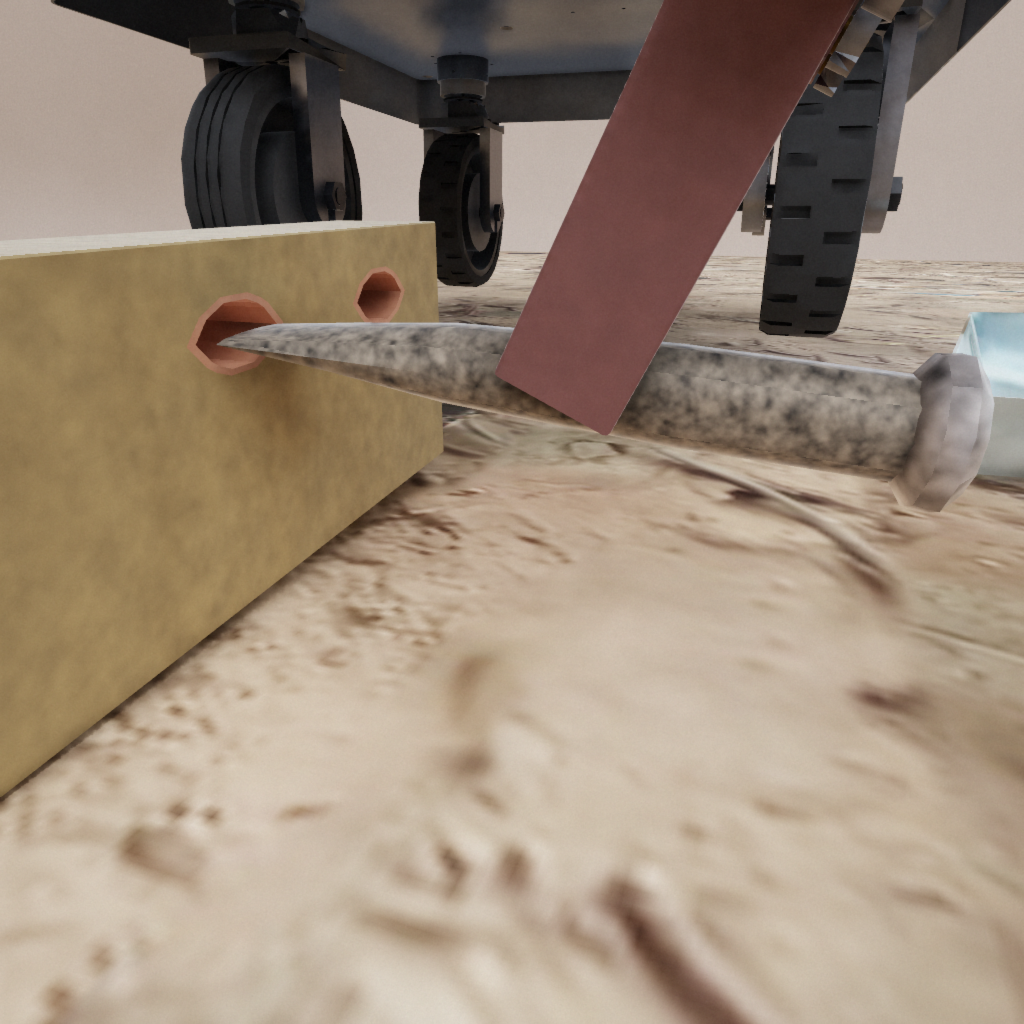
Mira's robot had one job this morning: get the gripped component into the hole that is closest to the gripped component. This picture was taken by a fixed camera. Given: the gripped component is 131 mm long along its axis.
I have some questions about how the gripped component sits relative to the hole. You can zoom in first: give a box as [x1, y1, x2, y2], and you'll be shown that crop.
[110, 90, 580, 560]
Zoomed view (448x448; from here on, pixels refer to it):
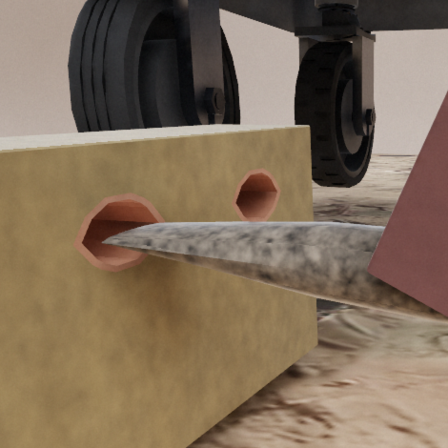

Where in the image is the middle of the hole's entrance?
(123, 232)

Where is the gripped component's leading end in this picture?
(135, 232)

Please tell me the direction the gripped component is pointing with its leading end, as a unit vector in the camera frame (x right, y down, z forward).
[-0.96, -0.18, 0.20]

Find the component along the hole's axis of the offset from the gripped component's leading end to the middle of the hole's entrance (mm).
3.1 mm

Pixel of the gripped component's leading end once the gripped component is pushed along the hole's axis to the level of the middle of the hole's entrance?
(122, 231)

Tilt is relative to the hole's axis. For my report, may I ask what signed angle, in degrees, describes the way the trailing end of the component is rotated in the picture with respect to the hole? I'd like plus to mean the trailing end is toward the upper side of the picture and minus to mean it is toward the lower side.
-4°

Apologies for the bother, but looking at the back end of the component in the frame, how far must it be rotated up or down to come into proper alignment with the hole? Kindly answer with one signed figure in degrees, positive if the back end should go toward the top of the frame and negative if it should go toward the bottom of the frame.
+4°

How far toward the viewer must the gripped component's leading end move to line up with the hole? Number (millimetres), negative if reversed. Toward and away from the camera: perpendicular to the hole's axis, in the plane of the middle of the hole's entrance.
-0.2

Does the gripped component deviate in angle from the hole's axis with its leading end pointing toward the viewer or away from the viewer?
Toward

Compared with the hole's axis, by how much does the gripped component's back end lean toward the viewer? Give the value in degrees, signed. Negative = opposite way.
-4

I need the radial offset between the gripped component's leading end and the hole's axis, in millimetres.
0.2 mm
